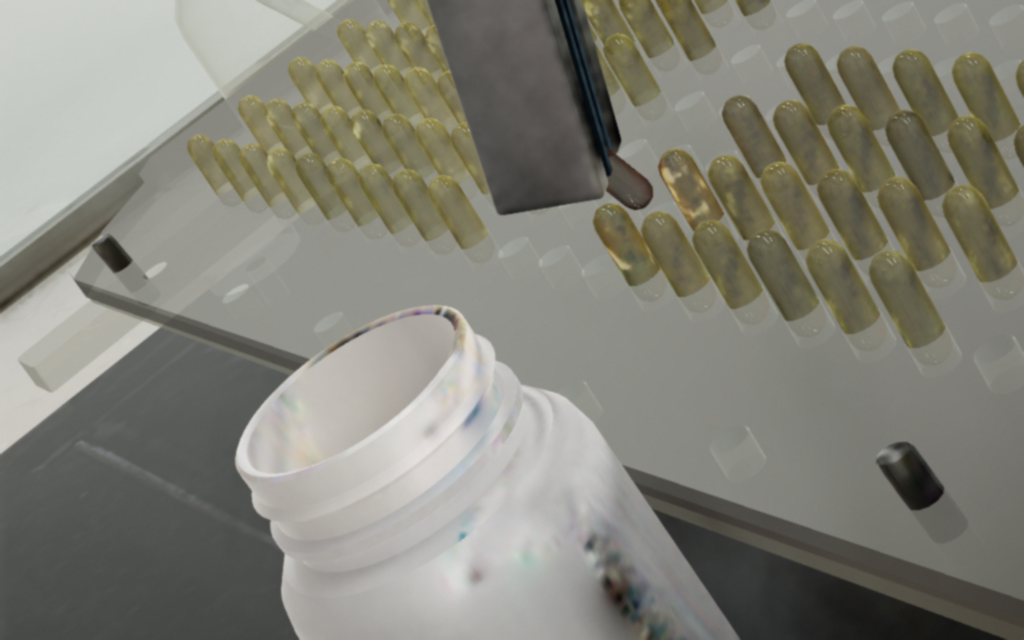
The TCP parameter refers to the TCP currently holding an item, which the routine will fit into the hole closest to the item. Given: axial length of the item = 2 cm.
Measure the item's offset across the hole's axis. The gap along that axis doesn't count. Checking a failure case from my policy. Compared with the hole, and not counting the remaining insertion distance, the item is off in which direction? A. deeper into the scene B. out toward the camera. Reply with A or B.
B
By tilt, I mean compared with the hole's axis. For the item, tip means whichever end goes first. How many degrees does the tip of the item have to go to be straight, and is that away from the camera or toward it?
7.6°, away from the camera
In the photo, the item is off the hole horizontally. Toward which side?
The left side
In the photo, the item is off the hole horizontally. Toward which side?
The left side
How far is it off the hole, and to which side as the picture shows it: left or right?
0.8 mm to the left
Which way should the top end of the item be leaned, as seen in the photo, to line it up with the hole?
Right
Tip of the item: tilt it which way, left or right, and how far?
20.0° to the left
